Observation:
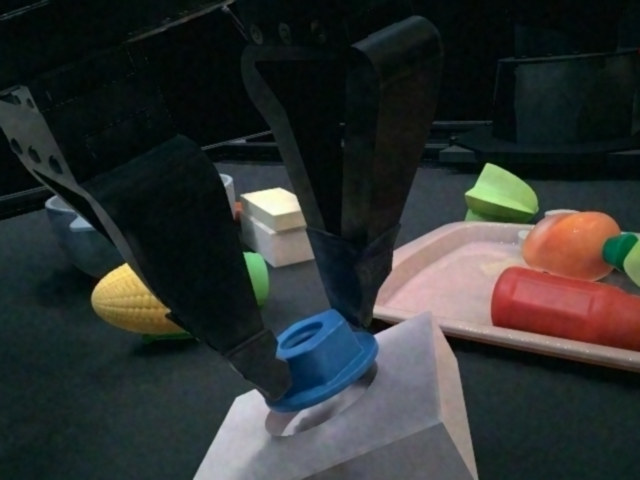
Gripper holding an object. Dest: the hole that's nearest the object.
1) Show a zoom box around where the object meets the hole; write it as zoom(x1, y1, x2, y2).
zoom(190, 240, 430, 480)
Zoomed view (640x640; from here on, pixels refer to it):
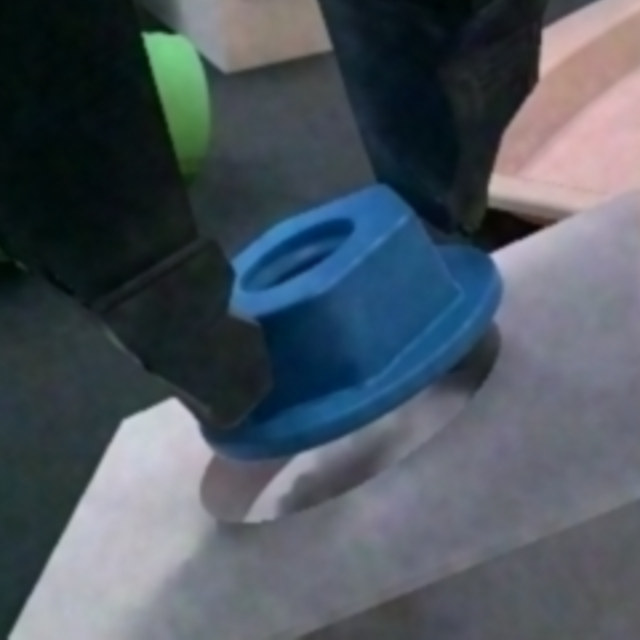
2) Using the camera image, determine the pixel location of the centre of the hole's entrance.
(348, 409)
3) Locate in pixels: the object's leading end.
(355, 357)
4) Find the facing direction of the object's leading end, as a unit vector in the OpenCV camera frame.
[0.47, 0.86, 0.18]
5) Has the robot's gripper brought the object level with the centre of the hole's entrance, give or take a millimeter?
no
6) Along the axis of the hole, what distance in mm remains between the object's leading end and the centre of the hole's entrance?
5.2 mm
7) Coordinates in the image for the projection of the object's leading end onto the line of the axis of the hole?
(324, 367)
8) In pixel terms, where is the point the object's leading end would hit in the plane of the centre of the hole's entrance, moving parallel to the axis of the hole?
(379, 399)
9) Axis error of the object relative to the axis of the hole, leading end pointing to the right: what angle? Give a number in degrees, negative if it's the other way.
0
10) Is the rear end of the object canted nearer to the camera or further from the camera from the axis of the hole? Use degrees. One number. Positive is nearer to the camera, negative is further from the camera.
1
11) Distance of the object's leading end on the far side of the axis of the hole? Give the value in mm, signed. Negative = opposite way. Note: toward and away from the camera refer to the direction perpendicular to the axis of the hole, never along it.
-2.1
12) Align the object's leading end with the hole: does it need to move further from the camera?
yes
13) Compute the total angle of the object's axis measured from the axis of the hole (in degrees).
1
